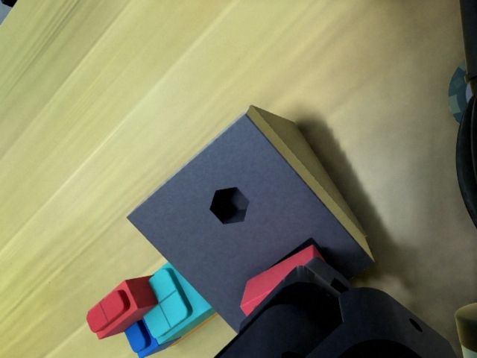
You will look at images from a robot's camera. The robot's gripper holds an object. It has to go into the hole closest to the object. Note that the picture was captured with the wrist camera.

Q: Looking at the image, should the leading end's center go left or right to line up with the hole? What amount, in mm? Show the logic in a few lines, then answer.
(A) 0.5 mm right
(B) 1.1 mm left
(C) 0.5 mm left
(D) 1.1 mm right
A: Leading end at [289, 278], hole at [292, 275]
Gap along the axis ≈ 2.0 mm
Pushed straight in, it lands at [289, 276]
Its miss has a component of 2.7 px left
Scale that way ≈ 2.52 px/mm
Offset = 2.7 / 2.52 = 1.1 mm
So: D
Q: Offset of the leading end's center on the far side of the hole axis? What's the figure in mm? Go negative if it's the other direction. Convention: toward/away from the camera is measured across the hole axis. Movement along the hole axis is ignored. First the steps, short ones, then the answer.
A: Leading end at [289, 278], hole at [292, 275]
Gap along the axis ≈ 2.0 mm
Pushed straight in, it lands at [289, 276]
Its miss has a component of 0.9 px to the far side
Scale that way ≈ 2.25 px/mm
Offset = 0.9 / 2.25 = 0.4 mm
So: 0.4
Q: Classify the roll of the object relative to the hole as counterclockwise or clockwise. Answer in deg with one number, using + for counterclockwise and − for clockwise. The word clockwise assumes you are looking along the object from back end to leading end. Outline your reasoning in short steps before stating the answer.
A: Across its leading end, its midline runs from [257, 296] to [324, 259]
Matched to the hole, that would run from [259, 299] to [321, 256]
So it's rolled about 6° clockwise
So: -6
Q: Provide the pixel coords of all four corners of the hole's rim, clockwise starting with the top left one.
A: [248, 283], [311, 236], [338, 266], [274, 311]
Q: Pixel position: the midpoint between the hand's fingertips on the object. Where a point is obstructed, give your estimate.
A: [298, 298]
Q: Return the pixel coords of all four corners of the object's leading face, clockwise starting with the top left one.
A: [246, 281], [313, 243], [335, 275], [267, 311]
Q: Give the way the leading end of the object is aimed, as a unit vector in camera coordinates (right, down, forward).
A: [0.15, -0.26, 0.95]
